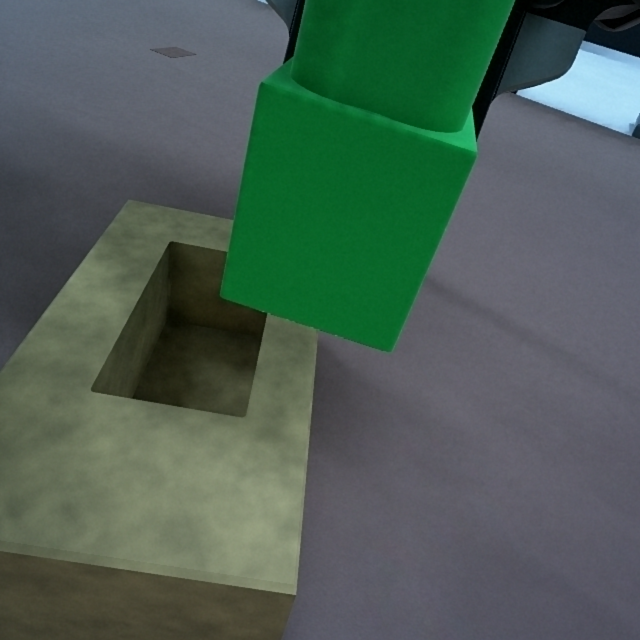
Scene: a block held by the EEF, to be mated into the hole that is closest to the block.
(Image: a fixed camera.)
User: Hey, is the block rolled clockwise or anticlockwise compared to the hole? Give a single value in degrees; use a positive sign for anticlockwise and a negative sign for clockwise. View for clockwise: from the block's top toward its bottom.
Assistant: -8

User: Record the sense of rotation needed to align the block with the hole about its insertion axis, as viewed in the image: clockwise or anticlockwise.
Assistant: anticlockwise

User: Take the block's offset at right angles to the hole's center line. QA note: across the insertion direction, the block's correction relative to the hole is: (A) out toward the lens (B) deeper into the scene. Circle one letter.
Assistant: B

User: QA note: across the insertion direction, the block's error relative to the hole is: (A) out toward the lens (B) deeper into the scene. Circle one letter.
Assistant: A

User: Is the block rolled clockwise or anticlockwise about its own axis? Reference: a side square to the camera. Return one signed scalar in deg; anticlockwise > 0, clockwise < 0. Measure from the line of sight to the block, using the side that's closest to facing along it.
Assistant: -1

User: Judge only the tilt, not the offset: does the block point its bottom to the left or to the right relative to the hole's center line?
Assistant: left

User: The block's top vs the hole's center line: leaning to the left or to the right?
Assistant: right
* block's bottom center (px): (334, 245)
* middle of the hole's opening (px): (201, 314)
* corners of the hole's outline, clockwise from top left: (170, 240), (278, 261), (245, 418), (89, 391)
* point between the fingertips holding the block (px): (359, 171)
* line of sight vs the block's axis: 62°
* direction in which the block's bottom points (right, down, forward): [-0.25, 0.78, 0.58]
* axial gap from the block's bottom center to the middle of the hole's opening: 29.5 mm
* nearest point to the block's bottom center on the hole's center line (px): (210, 208)
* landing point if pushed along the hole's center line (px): (310, 348)
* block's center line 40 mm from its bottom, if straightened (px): (381, 48)
